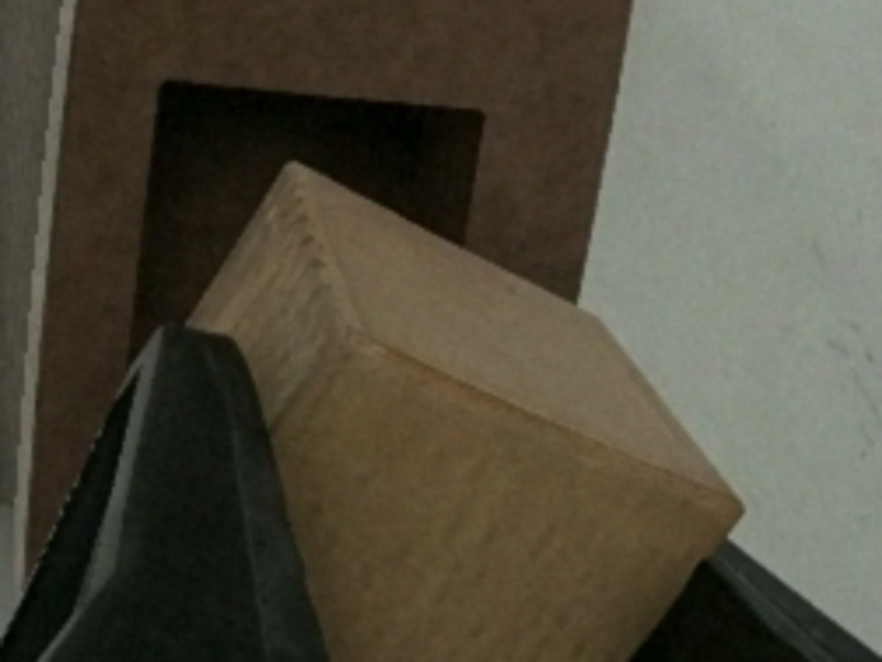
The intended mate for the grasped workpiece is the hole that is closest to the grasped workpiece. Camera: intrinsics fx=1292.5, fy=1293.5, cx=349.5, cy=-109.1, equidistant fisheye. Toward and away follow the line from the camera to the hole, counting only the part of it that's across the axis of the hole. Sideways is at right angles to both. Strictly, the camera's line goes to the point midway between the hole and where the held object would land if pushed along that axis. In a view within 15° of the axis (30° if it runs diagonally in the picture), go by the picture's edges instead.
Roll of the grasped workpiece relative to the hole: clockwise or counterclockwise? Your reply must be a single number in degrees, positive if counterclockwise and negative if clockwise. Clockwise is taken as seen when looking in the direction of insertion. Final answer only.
-23
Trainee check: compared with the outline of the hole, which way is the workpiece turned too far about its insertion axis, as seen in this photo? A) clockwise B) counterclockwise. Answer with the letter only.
A
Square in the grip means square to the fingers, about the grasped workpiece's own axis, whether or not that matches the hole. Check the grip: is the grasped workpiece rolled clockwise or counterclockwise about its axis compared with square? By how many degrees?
Clockwise, 8°
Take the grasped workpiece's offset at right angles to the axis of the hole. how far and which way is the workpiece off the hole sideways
2.2 mm left
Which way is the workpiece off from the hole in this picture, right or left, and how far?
Left, 2.2 mm
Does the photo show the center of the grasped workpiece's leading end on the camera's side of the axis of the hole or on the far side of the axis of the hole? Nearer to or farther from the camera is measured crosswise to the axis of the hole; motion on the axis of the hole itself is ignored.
Far side
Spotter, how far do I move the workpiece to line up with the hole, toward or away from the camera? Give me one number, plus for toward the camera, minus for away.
+2.9 mm
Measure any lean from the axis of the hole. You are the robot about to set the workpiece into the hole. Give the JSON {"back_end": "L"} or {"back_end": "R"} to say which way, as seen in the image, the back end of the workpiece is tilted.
{"back_end": "L"}
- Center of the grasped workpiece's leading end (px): (354, 390)
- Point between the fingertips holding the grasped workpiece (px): (447, 384)
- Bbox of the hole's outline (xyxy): [124, 79, 486, 402]
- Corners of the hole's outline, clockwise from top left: (160, 79), (486, 110), (434, 402), (124, 389)
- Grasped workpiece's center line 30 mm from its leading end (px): (428, 616)
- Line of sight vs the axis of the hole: 24°
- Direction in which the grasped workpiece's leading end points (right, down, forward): [-0.15, -0.12, 0.98]
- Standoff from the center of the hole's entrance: 22.9 mm
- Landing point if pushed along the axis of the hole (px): (298, 287)
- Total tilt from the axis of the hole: 6°
